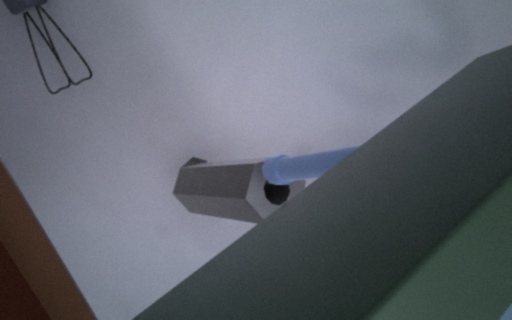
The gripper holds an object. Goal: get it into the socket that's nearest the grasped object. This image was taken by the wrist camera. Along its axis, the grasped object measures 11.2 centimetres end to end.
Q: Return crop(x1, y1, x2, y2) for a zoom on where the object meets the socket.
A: crop(200, 100, 340, 240)
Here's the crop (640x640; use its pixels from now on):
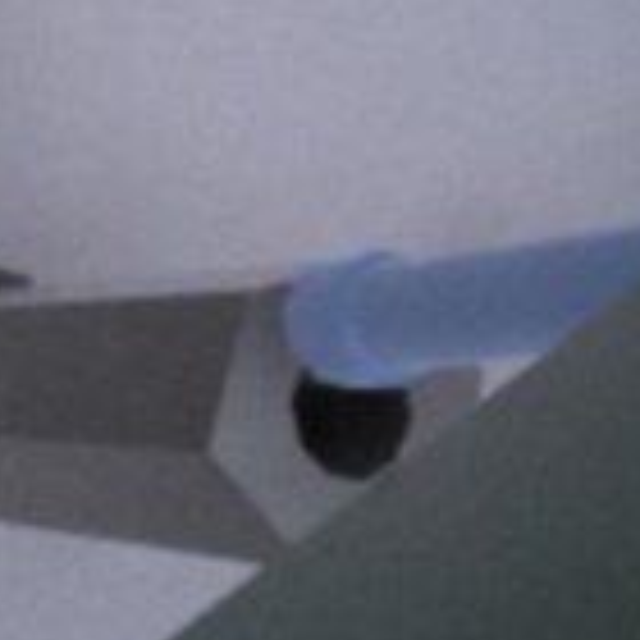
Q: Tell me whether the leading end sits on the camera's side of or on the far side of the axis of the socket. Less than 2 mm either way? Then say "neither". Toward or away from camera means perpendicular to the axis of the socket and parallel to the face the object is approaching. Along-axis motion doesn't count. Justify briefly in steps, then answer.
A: Leading end at (334, 323), socket at (350, 411)
Gap along the axis ≈ 4.2 mm
Pushed straight in, it lands at (300, 324)
Its miss has a component of 49.8 px towards the camera
Scale that way ≈ 15.16 px/mm
Offset = 49.8 / 15.16 = 3.3 mm
Answer: Camera's side
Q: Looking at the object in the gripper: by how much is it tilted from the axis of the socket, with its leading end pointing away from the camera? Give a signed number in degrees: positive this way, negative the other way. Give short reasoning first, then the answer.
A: If it were straight, the object would be seen about 28° from end-on
It's seen about 23° from end-on
Its tail end leans 28 - 23 = 5° towards the camera, so its leading end points away from the camera
Answer: 5
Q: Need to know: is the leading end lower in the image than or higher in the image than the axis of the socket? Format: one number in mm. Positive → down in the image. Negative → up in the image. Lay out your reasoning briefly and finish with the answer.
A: Leading end at (334, 323), socket at (350, 411)
Gap along the axis ≈ 4.2 mm
Pushed straight in, it lands at (300, 324)
Its miss has a component of 86.8 px up in the image
Scale that way ≈ 17.2 px/mm
Offset = 86.8 / 17.2 = 5.0 mm
Answer: -5.0
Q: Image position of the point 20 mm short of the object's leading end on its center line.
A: (496, 304)
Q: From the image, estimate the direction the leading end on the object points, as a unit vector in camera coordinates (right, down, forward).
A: [-0.36, 0.07, 0.93]
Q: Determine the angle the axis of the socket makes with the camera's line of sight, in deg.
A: 29
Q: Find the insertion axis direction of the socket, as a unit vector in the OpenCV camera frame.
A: [-0.45, 0.03, 0.89]
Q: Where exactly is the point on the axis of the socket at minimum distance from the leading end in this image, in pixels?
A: (385, 413)
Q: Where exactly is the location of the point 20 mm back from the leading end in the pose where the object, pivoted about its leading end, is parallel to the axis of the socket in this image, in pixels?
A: (529, 317)
